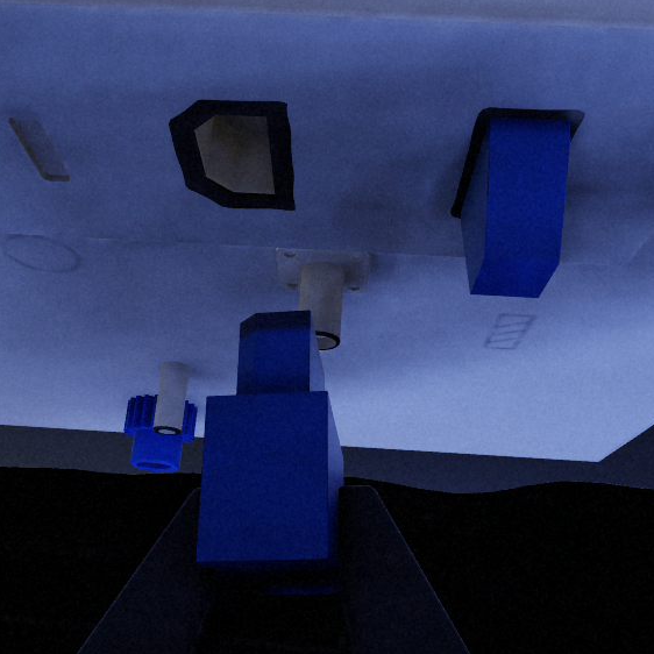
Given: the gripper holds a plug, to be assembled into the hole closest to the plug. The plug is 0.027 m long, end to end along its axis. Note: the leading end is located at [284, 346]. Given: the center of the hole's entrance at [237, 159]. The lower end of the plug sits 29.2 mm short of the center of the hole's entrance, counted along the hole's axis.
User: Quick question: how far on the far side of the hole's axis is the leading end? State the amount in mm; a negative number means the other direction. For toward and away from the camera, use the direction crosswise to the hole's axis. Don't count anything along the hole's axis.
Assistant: -6
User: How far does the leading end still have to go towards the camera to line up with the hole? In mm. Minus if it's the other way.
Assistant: -6
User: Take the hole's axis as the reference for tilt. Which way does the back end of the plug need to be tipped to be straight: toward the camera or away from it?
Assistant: The back end needs to be tipped away from the camera.
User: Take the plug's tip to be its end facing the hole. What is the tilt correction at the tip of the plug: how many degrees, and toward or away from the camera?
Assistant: 5° toward the camera
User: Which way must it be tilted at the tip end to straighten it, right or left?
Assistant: right
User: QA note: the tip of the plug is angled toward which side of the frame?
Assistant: Left
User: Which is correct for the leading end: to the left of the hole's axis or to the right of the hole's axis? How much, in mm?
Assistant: 8 mm right
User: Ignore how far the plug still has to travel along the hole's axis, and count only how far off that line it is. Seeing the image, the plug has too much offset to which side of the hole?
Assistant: The right
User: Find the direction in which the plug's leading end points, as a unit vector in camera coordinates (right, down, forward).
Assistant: [0.00, -0.91, 0.42]
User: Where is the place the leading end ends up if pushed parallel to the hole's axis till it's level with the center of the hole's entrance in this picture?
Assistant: [302, 139]
